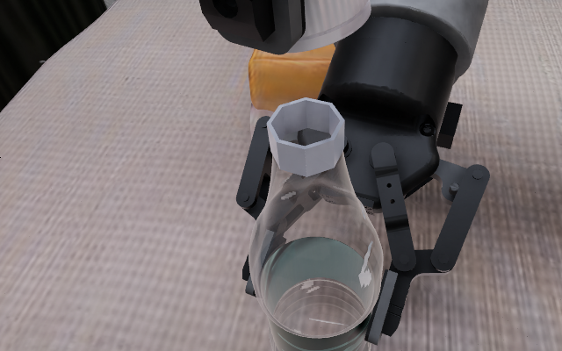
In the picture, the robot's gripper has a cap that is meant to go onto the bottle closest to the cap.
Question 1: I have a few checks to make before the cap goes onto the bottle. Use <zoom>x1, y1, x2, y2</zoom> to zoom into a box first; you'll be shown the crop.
<zoom>250, 0, 510, 260</zoom>
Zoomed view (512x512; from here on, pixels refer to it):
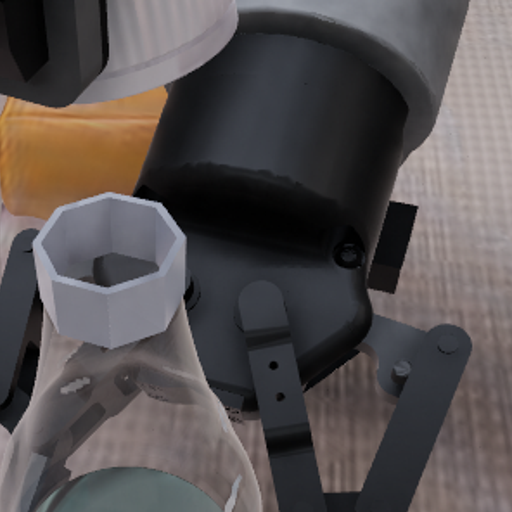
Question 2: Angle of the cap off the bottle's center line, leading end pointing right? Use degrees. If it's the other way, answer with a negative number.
11
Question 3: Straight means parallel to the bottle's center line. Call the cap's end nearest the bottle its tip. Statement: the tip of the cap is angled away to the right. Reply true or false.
true
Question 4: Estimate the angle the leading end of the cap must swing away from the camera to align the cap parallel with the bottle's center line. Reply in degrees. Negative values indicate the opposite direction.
5
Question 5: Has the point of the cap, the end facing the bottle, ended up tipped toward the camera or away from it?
Toward the camera
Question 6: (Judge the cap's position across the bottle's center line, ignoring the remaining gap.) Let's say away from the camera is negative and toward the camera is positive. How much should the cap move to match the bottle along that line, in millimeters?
-2.0 mm
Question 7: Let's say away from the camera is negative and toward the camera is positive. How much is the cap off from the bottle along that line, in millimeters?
+2.0 mm
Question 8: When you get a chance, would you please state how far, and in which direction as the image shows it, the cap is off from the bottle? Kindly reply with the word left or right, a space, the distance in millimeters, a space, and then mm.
right 3.7 mm
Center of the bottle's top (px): (108, 239)
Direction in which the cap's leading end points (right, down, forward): [0.28, 0.71, 0.65]
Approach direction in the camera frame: [0.09, 0.67, 0.74]
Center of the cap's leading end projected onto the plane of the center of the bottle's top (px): (131, 246)
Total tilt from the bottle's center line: 12°
